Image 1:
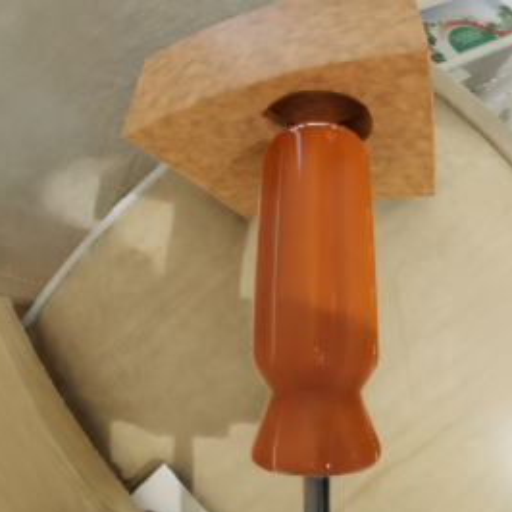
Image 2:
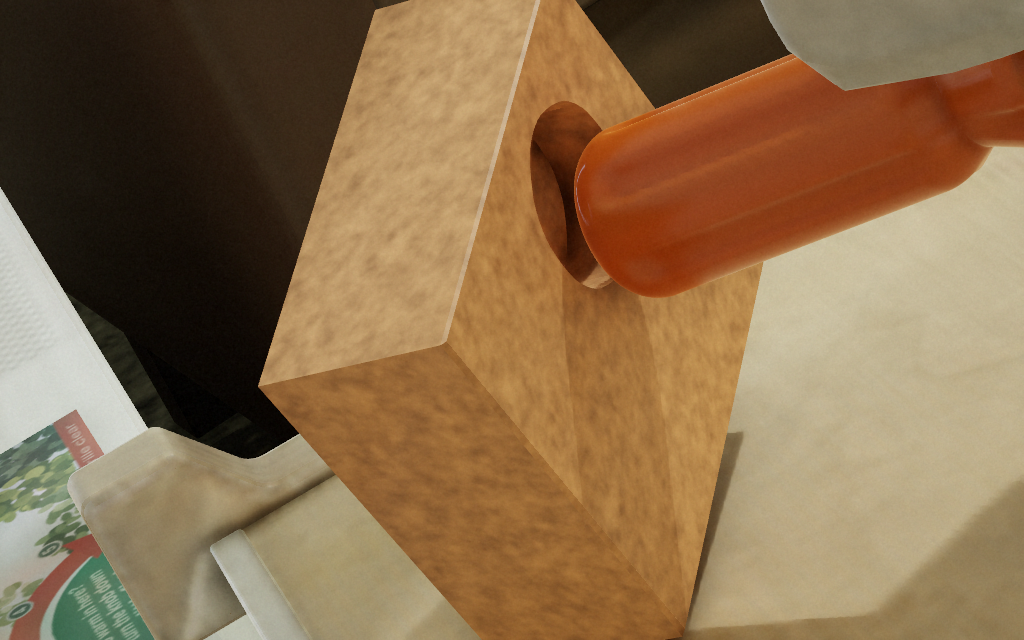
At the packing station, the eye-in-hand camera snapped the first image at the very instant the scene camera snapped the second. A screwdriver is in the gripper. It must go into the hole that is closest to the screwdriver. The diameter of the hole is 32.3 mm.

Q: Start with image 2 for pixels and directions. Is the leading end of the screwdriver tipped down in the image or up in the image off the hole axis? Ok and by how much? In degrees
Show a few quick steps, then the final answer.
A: Leading end at x=617, y=220
50 mm back along its center line: x=861, y=125
If it were straight, that would be at x=881, y=157
The difference has a component of 36.6 px up in the image
At about 6.18 px/mm, that's 36.6 / 6.18 = 5.9 mm
Its tail end leans asin(5.9 / 50) = 7° that way, so its leading end points down in the image
=> Down, 7°
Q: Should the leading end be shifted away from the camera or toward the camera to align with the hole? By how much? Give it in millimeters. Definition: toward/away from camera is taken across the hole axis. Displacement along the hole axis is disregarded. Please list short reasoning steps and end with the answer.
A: Image 2: leading end at x=617, y=220, hole at x=581, y=194
Image 1: leading end at x=316, y=149, hole at x=316, y=126
Let g be the gap along the axis, d the offset away from image 2's camera, and s the offset downward in image 2
s ≈ 5.7 mm
In image 2 it looks 4.9 mm out along the axis: 0.87 g + 0.49 d = 4.9
In image 1 it looks 0.0 mm across the axis (right is positive): 0.91 d - 0.42 s = 0.0
Solving: g = 4.2 mm, d = 2.6 mm
=> Toward, 2.6 mm
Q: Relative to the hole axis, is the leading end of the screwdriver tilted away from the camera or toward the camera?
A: Away
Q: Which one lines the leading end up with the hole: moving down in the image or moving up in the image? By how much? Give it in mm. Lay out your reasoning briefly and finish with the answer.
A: Leading end at x=617, y=220, hole at x=581, y=194
Gap along the axis ≈ 4.2 mm
Pushed straight in, it lands at x=596, y=225
Its miss has a component of 34.0 px down in the image
Scale that way ≈ 5.93 px/mm
Offset = 34.0 / 5.93 = 5.7 mm
=> Up, 5.7 mm
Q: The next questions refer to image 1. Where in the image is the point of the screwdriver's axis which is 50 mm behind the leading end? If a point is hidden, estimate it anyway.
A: x=315, y=308
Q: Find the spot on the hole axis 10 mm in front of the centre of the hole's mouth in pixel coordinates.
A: x=316, y=153
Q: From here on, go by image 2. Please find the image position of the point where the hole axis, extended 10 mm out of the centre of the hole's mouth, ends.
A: x=631, y=182
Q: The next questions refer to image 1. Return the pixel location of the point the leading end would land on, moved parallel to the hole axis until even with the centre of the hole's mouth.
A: x=316, y=138
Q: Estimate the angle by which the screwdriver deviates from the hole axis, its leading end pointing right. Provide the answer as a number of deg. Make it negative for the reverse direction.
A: 1
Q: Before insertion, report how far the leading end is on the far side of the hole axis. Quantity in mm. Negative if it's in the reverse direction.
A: 6.3
